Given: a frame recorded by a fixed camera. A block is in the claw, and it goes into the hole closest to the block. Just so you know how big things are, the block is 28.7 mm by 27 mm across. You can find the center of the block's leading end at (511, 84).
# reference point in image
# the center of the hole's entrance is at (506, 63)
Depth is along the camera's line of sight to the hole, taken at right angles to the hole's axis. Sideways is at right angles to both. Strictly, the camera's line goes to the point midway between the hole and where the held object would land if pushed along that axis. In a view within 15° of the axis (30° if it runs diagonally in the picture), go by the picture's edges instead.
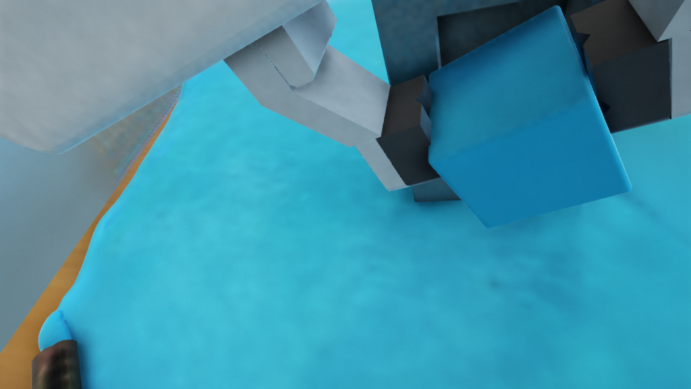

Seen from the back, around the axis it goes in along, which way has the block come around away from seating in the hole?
Counterclockwise
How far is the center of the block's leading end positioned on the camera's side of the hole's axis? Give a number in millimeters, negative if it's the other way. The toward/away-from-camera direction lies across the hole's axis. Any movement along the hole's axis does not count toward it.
-2
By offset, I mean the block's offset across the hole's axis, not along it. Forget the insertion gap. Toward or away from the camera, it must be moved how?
Toward the camera
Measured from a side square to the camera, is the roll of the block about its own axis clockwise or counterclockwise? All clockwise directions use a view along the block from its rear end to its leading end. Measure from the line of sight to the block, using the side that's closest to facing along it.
Counterclockwise
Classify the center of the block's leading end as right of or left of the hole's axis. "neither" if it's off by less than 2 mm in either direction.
neither
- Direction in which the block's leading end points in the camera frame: [0.14, -0.79, 0.60]
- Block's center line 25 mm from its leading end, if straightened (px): (525, 164)
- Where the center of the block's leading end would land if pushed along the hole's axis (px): (508, 69)
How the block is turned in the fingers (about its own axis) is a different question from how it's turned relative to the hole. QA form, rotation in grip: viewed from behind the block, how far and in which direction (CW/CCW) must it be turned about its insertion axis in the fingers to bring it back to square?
8° CW
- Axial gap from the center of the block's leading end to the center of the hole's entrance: 6 mm
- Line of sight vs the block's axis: 38°
